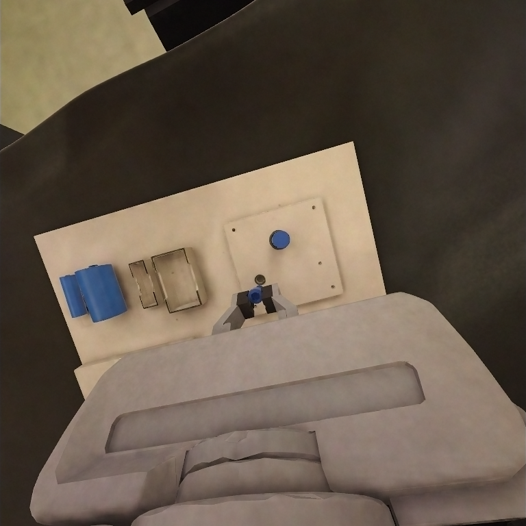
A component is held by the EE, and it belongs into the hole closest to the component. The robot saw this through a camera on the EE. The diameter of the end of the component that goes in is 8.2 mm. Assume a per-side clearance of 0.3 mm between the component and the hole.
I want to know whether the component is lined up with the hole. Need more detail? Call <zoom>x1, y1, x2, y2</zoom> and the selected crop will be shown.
<zoom>200, 240, 300, 340</zoom>
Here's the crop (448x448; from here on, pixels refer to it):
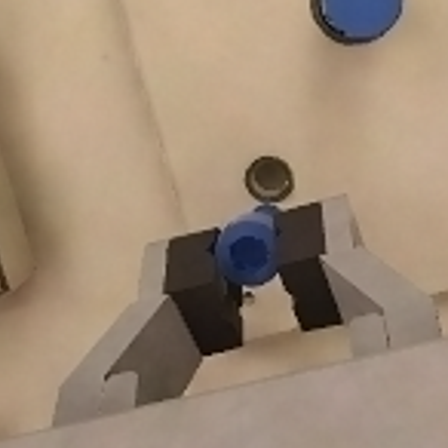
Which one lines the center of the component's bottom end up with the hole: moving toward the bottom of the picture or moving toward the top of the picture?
Up
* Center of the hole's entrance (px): (269, 179)
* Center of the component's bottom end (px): (267, 221)
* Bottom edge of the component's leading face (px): (267, 240)
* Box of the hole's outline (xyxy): [251, 162, 287, 197]
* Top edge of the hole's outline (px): (269, 162)
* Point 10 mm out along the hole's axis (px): (267, 187)
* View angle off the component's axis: 14°
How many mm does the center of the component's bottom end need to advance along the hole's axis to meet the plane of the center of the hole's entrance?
Can't tell exactly when looking along the axis: probably 22 to 46 mm. A look from the side would settle it.
